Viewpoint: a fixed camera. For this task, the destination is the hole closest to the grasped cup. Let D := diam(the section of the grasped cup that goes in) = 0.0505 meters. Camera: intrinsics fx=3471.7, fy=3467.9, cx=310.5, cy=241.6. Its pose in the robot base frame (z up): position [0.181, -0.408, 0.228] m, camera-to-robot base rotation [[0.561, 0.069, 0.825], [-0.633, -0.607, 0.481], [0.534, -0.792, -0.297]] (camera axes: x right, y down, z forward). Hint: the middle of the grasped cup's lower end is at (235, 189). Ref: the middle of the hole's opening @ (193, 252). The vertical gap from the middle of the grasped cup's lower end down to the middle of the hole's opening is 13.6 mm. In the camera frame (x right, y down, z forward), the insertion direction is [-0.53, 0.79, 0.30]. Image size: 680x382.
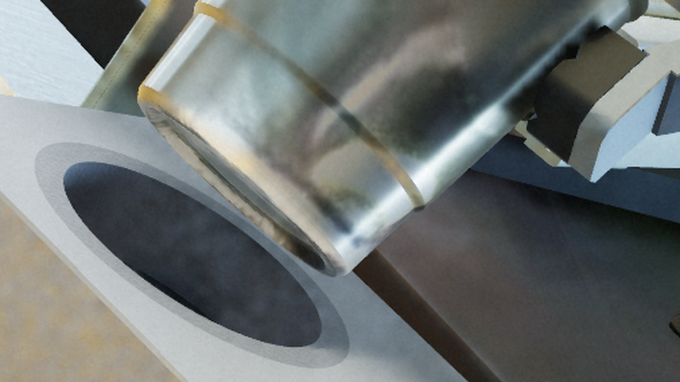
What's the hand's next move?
Tilt the grasped cup's tail end 9 deg to the left and 24 deg toward the viewer, pivoting on its bottom. Then guide it straight in.
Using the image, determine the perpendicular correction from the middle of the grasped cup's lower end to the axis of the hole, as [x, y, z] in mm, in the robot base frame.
[-0.4, -0.3, 0.0]
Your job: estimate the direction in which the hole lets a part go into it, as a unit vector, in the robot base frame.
[0.00, 0.00, -1.00]
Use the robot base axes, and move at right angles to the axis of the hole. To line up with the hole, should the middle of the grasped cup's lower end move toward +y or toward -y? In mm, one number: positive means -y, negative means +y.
0.3
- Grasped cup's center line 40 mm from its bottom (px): (390, 18)
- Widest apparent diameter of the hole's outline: 303 px
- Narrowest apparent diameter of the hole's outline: 96 px
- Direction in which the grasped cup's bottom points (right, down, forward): [-0.66, 0.74, -0.12]
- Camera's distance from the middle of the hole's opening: 59.7 cm
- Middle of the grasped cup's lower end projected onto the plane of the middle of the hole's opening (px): (193, 251)
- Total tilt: 26 deg
